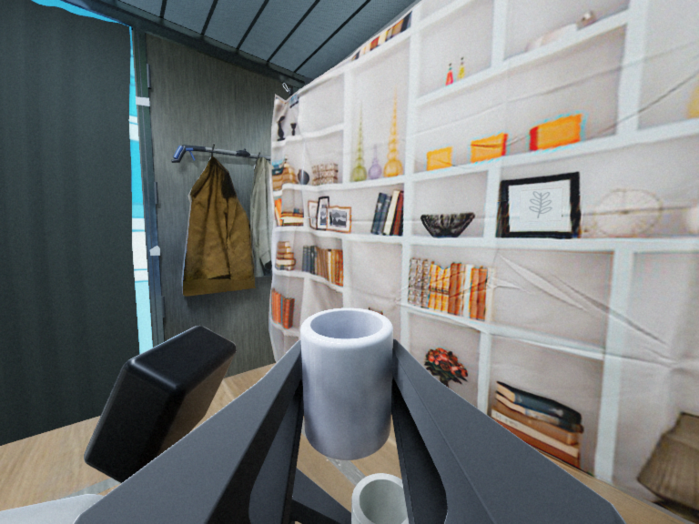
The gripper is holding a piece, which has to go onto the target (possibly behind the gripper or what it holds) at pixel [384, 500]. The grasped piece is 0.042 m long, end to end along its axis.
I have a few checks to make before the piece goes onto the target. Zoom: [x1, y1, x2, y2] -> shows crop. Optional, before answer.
[150, 164, 510, 524]
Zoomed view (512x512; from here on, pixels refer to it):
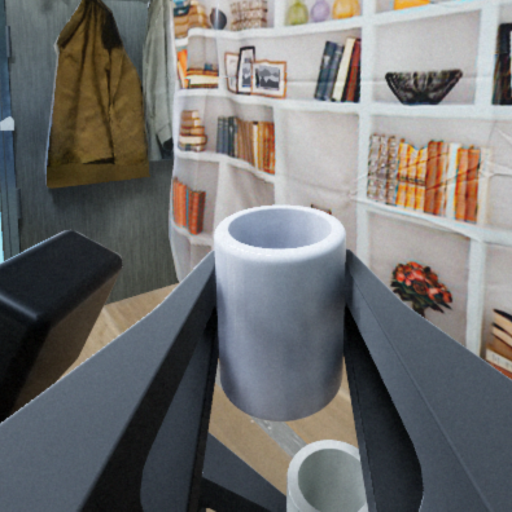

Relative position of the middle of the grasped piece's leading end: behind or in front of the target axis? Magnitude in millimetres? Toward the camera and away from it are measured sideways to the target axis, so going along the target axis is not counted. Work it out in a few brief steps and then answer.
Lower end at (281, 370), target at (333, 478)
Gap along the axis ≈ 29.9 mm
Pushed straight on, it lands at (282, 471)
Its miss has a component of 4.4 px away from the viewer
Scale that way ≈ 3.32 px/mm
Offset = 4.4 / 3.32 = 1.3 mm
=> Behind, 1.3 mm

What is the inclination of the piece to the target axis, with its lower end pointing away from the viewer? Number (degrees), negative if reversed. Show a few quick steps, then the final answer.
If it were straight, the piece would be seen about 55° from end-on
It's seen about 49° from end-on
Its top leans 55 - 49 = 6° toward the viewer, so its lower end points away from the viewer
=> 6

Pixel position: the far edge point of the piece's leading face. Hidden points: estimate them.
(284, 331)

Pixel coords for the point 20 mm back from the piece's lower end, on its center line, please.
(280, 304)

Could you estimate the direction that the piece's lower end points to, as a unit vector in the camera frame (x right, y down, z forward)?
[0.01, 0.98, 0.18]

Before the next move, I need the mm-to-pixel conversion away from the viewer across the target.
3.4

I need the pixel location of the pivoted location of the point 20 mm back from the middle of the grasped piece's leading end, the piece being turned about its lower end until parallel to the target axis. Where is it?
(280, 300)
